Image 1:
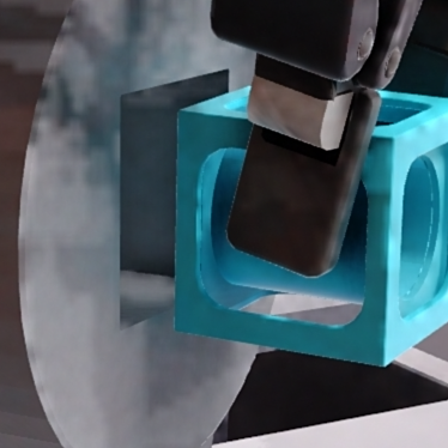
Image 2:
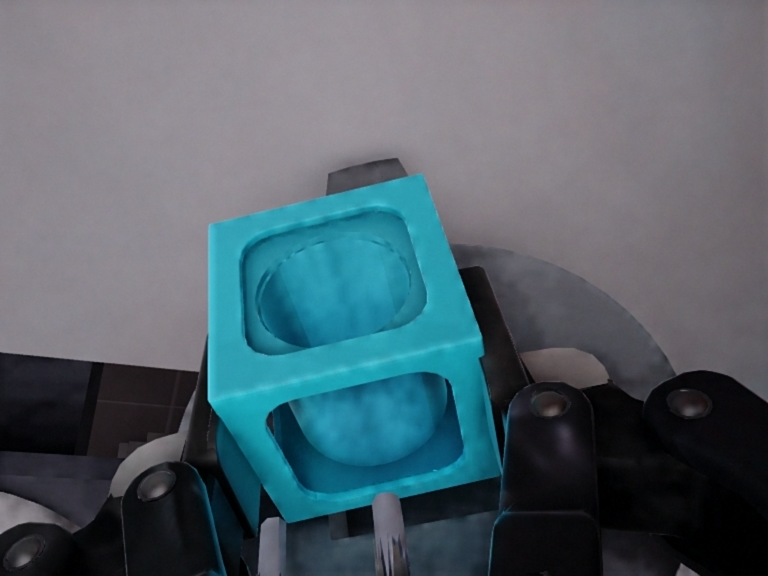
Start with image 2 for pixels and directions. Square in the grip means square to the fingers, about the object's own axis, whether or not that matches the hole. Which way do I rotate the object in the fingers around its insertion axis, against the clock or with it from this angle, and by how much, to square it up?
With the clock, 2°
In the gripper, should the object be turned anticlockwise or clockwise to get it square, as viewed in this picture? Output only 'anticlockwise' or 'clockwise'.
clockwise
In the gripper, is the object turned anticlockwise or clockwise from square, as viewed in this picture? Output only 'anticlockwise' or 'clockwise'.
anticlockwise
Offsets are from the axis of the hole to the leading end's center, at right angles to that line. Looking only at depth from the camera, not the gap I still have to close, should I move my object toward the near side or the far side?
Toward the near side.
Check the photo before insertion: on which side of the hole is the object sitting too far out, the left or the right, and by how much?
The left, 9 mm
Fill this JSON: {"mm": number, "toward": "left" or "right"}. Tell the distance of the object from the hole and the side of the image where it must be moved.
{"mm": 9, "toward": "right"}
